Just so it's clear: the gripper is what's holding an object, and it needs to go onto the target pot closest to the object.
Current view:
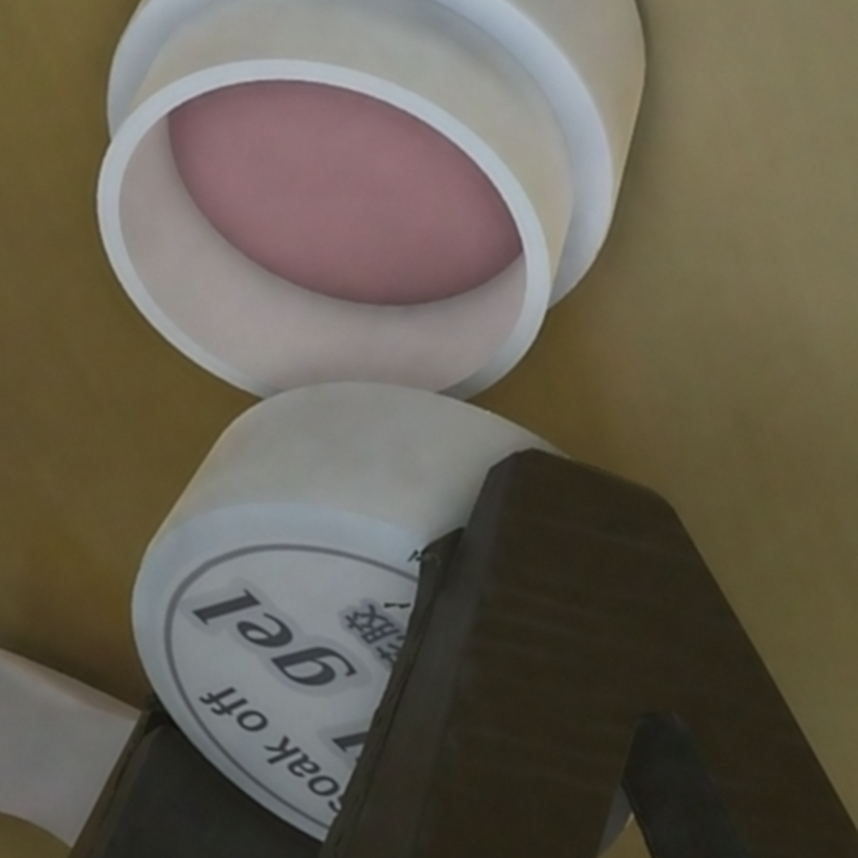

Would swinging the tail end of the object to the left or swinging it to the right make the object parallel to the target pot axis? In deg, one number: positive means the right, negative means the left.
9
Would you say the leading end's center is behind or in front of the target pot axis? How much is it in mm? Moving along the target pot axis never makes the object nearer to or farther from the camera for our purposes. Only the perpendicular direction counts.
16.6 mm behind
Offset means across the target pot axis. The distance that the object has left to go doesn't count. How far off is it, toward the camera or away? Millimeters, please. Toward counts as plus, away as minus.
-16.6 mm
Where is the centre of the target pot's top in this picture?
(319, 250)
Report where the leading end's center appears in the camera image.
(438, 581)
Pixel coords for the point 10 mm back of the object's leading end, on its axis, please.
(379, 696)
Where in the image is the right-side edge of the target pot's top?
(544, 324)
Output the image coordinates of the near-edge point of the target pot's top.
(368, 72)
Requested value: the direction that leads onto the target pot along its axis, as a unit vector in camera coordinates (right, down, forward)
[0.25, -0.65, 0.72]
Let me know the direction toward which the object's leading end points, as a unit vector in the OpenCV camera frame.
[0.40, -0.60, 0.69]
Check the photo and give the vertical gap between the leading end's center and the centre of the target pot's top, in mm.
8.3
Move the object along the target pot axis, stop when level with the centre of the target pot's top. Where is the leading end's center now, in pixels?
(464, 488)
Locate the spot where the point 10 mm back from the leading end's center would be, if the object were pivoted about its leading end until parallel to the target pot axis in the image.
(403, 704)
